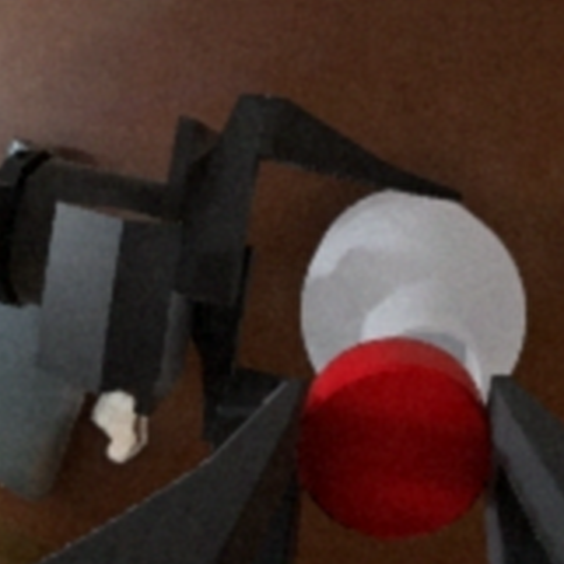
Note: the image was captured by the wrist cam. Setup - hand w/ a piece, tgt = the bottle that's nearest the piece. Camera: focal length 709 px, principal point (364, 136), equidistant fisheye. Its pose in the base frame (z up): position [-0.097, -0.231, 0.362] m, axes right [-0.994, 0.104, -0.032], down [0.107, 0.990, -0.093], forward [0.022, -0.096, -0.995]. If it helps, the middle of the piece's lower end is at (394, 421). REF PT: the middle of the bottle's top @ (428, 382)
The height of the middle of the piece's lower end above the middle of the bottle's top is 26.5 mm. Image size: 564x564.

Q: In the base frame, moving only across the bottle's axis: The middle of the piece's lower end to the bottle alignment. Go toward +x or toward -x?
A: -x
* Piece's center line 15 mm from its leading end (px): (395, 457)
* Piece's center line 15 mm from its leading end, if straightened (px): (395, 451)

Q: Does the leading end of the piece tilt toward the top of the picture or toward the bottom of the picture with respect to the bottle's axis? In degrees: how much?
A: Up, 4 degrees
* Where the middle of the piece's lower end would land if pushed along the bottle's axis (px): (393, 383)
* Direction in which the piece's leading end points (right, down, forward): [0.02, 0.03, 1.00]
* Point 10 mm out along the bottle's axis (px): (431, 395)

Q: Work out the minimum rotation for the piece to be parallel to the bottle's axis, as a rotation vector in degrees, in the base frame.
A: [4, 0, 0]

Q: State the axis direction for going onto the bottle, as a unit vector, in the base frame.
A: [0.00, 0.00, -1.00]

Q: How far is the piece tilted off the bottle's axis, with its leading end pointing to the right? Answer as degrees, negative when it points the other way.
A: 0

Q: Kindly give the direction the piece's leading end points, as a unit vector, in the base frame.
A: [0.00, -0.07, -1.00]

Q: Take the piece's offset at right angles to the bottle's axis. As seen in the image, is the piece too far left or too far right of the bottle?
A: Too far left

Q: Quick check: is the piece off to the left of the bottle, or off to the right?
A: It's off to the left.
